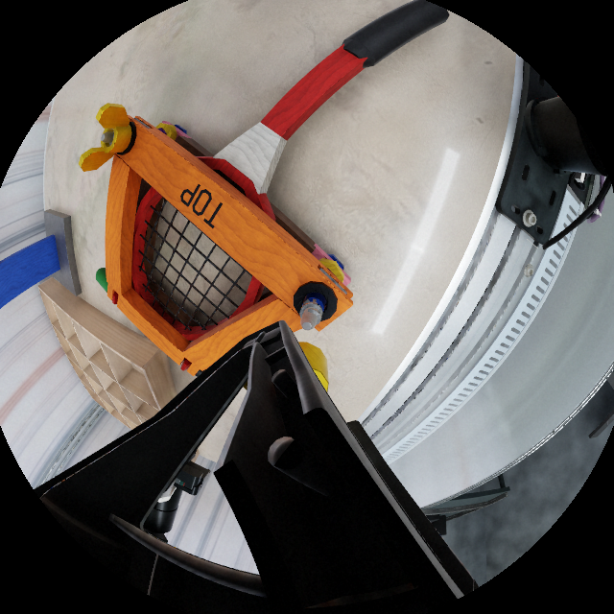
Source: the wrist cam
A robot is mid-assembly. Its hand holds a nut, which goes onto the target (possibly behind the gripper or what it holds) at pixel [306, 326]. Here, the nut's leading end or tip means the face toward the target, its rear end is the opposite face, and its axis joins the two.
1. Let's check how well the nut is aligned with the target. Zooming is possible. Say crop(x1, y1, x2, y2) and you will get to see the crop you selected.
crop(240, 290, 340, 390)
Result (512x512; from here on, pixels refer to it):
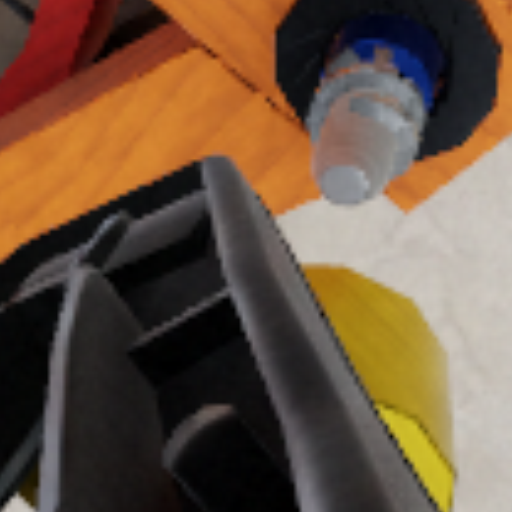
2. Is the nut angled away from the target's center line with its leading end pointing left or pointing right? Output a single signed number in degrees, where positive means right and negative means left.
-8
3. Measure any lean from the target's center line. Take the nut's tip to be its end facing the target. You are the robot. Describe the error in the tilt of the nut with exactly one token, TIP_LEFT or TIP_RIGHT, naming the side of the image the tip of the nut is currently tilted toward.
TIP_LEFT
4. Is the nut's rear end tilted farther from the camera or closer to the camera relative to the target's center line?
Closer
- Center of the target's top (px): (343, 186)
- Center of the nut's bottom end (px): (304, 373)
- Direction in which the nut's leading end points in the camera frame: [0.02, -0.43, 0.90]
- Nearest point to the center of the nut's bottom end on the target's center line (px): (281, 369)
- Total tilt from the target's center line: 10°
